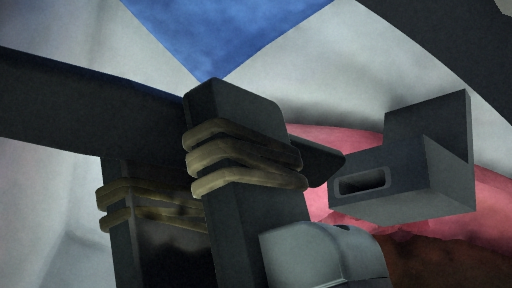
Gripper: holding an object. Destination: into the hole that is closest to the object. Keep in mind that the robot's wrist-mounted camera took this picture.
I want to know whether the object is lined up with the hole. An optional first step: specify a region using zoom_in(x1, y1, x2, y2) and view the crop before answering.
zoom_in(260, 100, 410, 250)
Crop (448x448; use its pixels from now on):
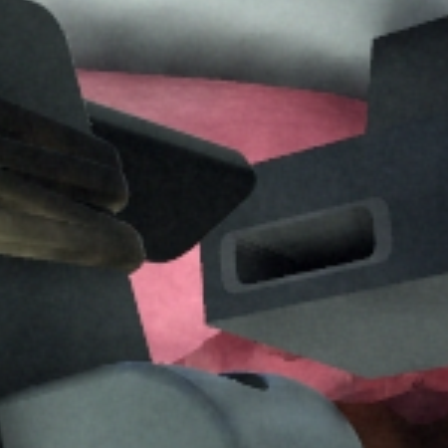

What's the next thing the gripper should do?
Tilt the object's tail end 5° up in the image and 5° away from the camera, pivoting on its leading end. Roll it 29° clockwise, as seen from its tail end. Shift the object 0.1 cm toward the camera. Then push it straight in.

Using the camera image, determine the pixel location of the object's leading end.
(213, 210)

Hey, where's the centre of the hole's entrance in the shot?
(302, 246)

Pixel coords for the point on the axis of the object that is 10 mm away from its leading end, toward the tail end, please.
(155, 195)

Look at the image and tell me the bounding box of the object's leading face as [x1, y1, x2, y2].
[163, 158, 265, 260]

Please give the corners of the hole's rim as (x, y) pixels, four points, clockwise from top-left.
(233, 236), (371, 203), (377, 256), (237, 287)

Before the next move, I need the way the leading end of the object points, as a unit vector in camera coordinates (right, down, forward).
[0.61, 0.16, 0.77]

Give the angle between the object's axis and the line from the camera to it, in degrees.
31°

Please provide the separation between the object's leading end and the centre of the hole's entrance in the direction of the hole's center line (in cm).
1.5 cm

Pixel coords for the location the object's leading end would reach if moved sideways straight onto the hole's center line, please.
(218, 210)

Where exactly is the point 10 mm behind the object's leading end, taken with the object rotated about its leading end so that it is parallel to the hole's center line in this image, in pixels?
(151, 183)

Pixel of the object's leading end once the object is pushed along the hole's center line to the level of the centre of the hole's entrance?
(297, 245)
